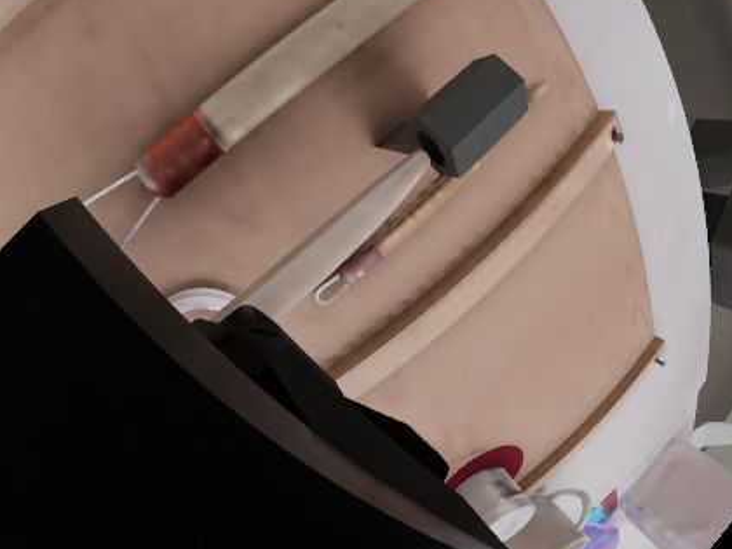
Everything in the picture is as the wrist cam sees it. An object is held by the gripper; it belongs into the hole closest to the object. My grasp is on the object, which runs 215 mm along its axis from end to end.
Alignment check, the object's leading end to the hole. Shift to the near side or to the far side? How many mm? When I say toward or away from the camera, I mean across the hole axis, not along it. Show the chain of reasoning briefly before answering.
Leading end at [425, 155], hole at [431, 149]
Gap along the axis ≈ 3.0 mm
Pushed straight in, it lands at [431, 150]
Its miss has a component of 0.5 px to the far side
Scale that way ≈ 0.98 px/mm
Offset = 0.5 / 0.98 = 0.5 mm
Answer: 0.5 mm to the near side

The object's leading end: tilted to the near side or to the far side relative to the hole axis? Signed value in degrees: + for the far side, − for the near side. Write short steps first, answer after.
If it were straight, the object would be seen about 71° from end-on
It's seen about 63° from end-on
Its rear end leans 71 - 63 = 8° to the near side, so its leading end points to the far side
Answer: 8

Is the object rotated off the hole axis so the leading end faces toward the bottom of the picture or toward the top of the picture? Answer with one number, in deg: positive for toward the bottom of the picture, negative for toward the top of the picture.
-3

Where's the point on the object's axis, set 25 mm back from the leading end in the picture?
[377, 202]

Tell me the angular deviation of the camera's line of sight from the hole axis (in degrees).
69

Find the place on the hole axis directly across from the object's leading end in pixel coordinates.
[425, 154]
